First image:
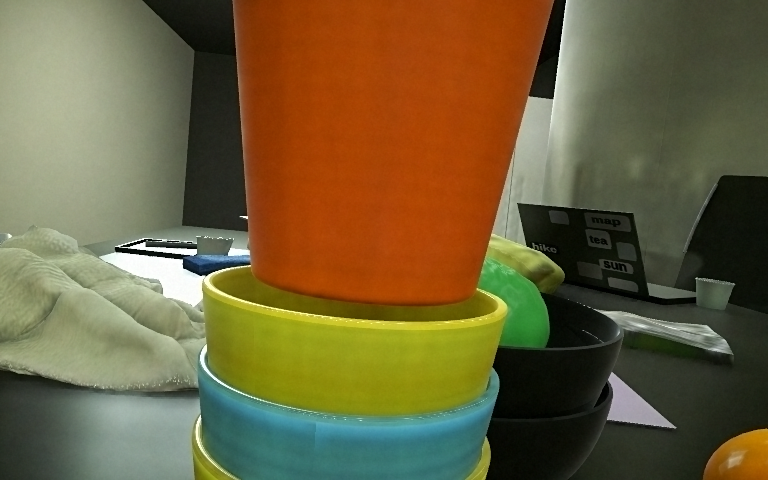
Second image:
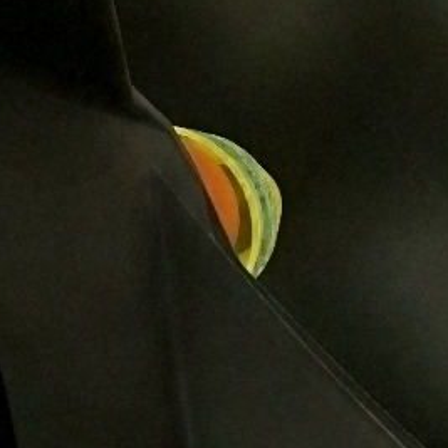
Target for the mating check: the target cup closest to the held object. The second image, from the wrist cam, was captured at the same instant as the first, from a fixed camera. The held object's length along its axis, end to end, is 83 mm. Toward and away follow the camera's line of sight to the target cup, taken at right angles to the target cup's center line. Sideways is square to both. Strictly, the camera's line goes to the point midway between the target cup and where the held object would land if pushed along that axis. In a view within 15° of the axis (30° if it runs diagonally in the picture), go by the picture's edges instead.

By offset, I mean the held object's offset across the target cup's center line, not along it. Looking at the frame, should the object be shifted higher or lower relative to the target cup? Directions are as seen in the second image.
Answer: Lower
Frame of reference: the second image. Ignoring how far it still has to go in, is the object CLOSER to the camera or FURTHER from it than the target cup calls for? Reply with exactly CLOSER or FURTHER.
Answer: CLOSER
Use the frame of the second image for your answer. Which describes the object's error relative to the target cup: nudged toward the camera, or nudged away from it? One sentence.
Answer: It's nudged toward the camera.
